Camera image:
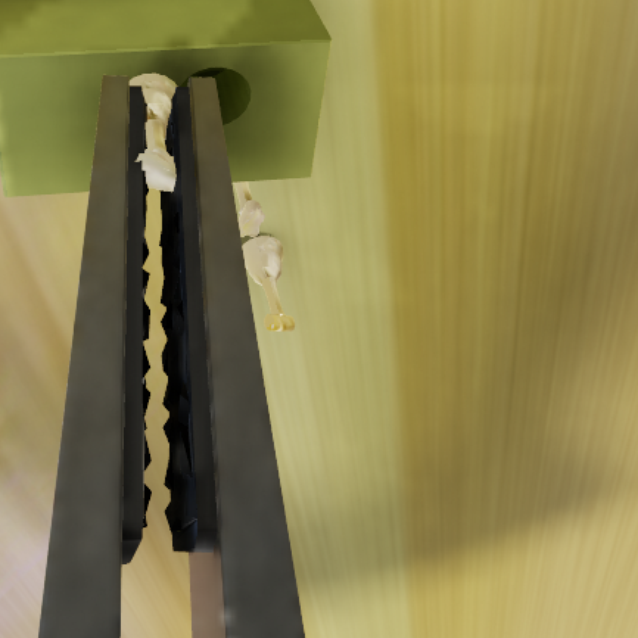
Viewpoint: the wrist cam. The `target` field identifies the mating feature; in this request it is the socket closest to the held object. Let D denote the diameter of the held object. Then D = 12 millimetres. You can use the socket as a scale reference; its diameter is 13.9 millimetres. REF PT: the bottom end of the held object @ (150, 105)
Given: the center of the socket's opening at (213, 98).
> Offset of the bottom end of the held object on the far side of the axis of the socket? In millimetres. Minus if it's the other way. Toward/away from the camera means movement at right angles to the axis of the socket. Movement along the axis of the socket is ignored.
-4.4

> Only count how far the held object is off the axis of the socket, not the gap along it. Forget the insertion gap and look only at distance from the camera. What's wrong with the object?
Too close to the camera.

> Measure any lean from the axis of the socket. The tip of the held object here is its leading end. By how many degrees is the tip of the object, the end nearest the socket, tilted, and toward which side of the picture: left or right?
2° to the left

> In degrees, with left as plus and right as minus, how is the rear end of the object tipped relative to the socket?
-2°

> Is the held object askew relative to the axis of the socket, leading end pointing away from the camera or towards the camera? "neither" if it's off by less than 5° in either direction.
Away

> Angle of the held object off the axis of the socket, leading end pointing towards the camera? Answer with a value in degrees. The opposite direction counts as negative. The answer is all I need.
-16

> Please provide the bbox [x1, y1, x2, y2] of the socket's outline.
[176, 67, 251, 127]

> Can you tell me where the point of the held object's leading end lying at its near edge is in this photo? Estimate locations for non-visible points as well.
(143, 73)

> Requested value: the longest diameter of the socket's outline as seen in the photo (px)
76 px

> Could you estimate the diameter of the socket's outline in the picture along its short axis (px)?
58 px

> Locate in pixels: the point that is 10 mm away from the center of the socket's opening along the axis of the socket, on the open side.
(222, 136)

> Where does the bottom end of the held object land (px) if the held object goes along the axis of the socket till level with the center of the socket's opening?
(148, 90)
